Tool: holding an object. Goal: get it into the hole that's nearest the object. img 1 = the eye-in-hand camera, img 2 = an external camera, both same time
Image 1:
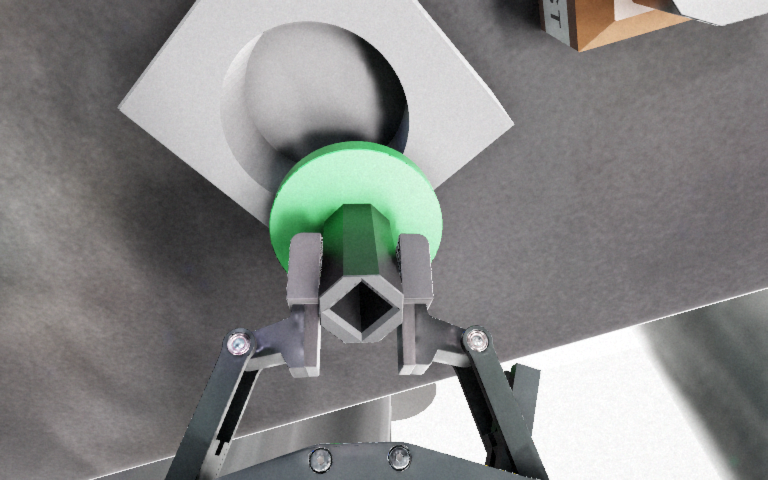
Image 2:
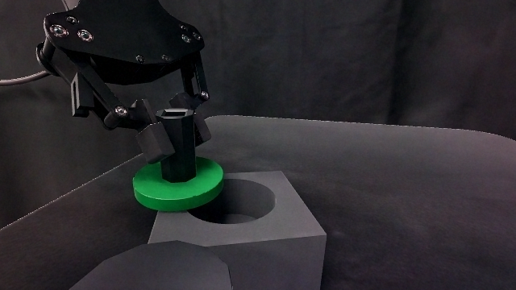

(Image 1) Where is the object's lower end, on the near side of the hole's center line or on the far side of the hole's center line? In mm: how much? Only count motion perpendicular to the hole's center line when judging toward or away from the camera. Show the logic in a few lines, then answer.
Image 1: leading end at (356, 221), hole at (315, 123)
Image 2: leading end at (180, 185), hole at (230, 197)
Let g be the gap along the axis, d the offset away from image 1's camera, and s the offset to the right in image 1
s ≈ 18.8 mm
In image 1 it looks 23.6 mm out along the axis: 0.35 g + 0.92 d - 0.17 s = 23.6
In image 2 it looks 8.4 mm out along the axis: 0.88 g + 0.38 d - 0.29 s = 8.4
Solving: g = 3.8 mm, d = 27.7 mm
So: far side, 27.7 mm
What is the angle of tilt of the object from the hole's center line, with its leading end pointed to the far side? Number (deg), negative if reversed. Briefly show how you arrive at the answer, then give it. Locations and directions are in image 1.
If it were straight, the object would be seen about 31° from end-on
It's seen about 26° from end-on
Its back end leans 31 - 26 = 5° to the near side, so its leading end points to the far side
So: 5
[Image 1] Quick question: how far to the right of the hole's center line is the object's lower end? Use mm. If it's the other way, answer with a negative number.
18.8
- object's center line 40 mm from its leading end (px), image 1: (360, 291)
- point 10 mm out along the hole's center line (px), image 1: (310, 135)
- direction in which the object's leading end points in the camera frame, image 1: [-0.08, -0.48, 0.87]
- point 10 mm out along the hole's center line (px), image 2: (230, 182)
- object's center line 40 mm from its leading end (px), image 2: (176, 125)
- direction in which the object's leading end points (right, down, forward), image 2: [-0.05, 0.92, 0.39]
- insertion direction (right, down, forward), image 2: [-0.03, 0.96, 0.29]
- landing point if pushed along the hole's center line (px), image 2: (181, 190)
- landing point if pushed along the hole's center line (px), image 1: (357, 215)
